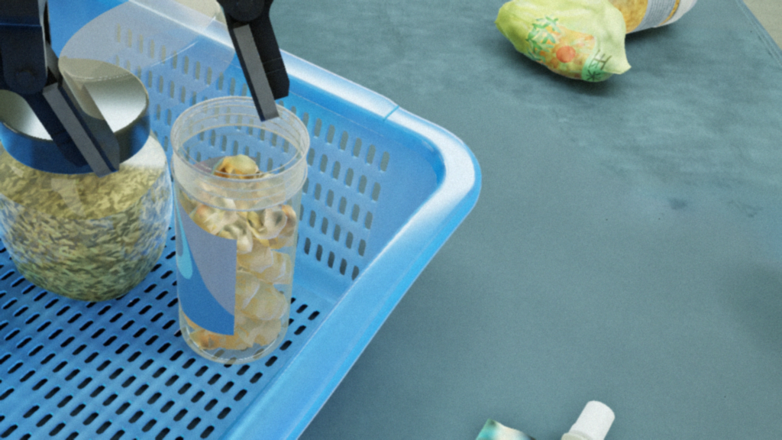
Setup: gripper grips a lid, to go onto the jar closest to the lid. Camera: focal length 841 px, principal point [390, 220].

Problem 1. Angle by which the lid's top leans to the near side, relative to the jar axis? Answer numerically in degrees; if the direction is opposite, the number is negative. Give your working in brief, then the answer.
Leading end at [157, 70]
10 mm back along its center line: [144, 44]
If it were straight, that would be at [156, 44]
The difference has a component of 1.3 px to the far side
At about 1.68 px/mm, that's 1.3 / 1.68 = 0.8 mm
Its top leans asin(0.8 / 10) = 5° that way, so its leading end points to the near side
So: -5
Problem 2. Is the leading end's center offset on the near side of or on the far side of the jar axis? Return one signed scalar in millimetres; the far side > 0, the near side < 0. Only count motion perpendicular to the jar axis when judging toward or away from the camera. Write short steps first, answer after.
Leading end at [157, 70], jar at [241, 135]
Gap along the axis ≈ 46.6 mm
Pushed straight on, it lands at [162, 176]
Its miss has a component of 42.2 px to the near side
Scale that way ≈ 1.65 px/mm
Offset = 42.2 / 1.65 = 25.6 mm
So: -25.6
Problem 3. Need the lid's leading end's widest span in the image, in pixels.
167 px
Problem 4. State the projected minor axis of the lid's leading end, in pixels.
74 px
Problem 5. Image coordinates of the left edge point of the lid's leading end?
[79, 94]
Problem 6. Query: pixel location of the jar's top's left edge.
[169, 134]
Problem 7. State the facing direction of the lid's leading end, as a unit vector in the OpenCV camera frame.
[0.24, 0.72, 0.65]
